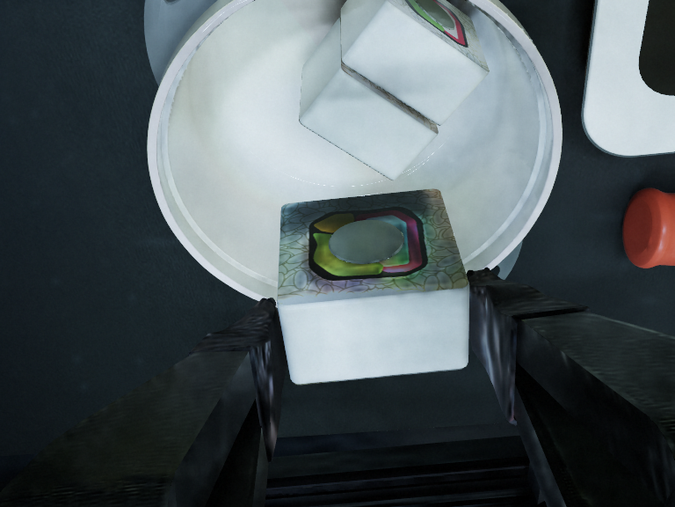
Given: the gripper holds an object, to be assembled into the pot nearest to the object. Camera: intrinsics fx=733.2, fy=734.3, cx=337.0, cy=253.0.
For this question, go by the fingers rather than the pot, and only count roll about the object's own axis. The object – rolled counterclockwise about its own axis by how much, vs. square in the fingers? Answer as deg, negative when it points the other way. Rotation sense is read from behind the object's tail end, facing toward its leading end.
0
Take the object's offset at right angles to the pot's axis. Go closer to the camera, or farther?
Farther.
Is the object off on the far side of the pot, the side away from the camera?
No
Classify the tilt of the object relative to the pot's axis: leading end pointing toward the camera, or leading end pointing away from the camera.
Away
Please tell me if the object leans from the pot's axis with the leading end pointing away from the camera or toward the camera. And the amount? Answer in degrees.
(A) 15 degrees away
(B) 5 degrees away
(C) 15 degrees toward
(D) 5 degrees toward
B
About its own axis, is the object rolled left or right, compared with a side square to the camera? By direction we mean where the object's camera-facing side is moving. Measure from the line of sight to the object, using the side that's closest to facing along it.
Right
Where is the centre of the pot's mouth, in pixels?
(355, 172)
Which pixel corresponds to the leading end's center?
(363, 233)
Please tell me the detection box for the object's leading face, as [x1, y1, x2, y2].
[280, 187, 440, 276]
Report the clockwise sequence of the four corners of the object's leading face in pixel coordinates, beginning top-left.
(280, 203), (439, 187), (440, 261), (292, 276)
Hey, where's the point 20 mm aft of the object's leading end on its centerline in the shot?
(370, 284)
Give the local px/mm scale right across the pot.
3.5
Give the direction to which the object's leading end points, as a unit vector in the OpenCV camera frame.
[-0.04, -0.58, 0.82]
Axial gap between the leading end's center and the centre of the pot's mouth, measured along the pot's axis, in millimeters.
37 mm
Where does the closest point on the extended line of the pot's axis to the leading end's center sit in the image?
(364, 255)
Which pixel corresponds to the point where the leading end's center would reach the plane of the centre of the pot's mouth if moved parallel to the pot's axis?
(355, 151)
